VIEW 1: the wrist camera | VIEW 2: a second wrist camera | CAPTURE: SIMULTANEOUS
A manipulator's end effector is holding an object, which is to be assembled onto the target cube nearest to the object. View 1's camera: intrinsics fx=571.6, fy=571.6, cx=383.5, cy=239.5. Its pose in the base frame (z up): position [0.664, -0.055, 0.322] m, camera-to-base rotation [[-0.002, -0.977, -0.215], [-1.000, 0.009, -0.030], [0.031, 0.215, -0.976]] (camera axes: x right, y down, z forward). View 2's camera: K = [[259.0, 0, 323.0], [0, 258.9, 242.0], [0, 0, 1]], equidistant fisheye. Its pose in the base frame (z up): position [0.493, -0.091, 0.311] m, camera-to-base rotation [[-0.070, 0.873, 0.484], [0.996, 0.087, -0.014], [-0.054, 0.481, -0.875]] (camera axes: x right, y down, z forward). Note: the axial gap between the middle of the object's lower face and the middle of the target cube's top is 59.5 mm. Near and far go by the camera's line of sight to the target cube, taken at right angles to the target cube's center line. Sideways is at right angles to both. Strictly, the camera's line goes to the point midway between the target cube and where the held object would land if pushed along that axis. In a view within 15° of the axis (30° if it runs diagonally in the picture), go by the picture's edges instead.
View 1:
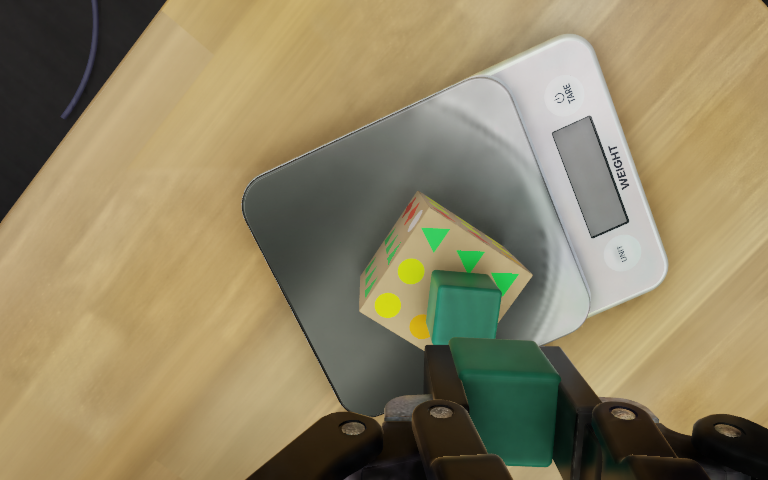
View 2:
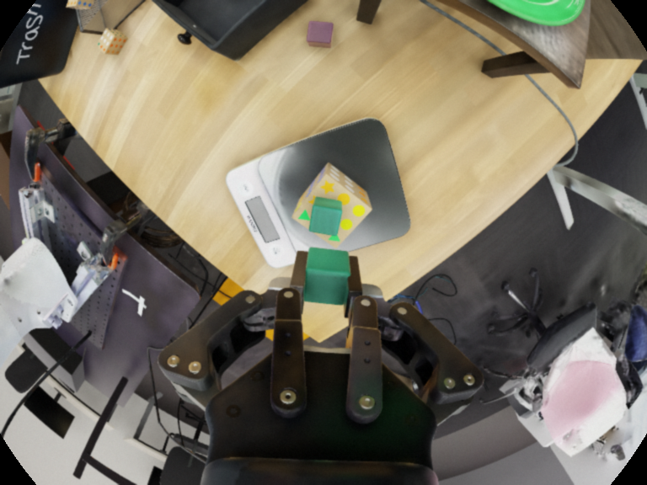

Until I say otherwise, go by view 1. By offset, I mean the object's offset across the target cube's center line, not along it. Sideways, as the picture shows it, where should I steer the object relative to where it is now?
Further right
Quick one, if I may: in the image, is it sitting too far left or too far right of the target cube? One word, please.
left
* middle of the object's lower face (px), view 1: (488, 378)
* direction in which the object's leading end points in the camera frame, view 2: [0.03, -0.50, 0.86]
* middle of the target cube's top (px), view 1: (467, 319)
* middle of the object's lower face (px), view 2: (326, 264)
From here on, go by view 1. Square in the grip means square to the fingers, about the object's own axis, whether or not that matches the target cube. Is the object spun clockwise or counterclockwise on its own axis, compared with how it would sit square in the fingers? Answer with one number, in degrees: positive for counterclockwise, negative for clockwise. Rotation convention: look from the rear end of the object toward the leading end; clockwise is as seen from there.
-2
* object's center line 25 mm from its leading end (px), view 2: (325, 288)
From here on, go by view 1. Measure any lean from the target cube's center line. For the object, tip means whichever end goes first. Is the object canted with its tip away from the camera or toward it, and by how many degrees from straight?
Tip away from the camera, 2°
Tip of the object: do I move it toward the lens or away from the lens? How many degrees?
Toward the lens, 2°
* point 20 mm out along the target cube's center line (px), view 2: (323, 231)
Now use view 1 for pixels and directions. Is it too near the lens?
Yes
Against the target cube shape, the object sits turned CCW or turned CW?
CCW
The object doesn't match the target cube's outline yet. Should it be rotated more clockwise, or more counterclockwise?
It should be rotated more clockwise.
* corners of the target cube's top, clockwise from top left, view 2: (312, 205), (342, 210), (336, 237), (308, 232)
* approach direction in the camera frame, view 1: [-0.03, -0.21, 0.98]
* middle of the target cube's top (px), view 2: (325, 221)
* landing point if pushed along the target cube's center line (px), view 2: (329, 226)
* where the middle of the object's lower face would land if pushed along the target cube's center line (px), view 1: (457, 310)
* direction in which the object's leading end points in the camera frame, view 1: [0.00, -0.19, 0.98]
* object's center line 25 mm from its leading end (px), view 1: (507, 421)
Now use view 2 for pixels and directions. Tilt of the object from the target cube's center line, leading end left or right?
left
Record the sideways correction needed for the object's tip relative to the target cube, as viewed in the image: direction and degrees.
Right, 2°
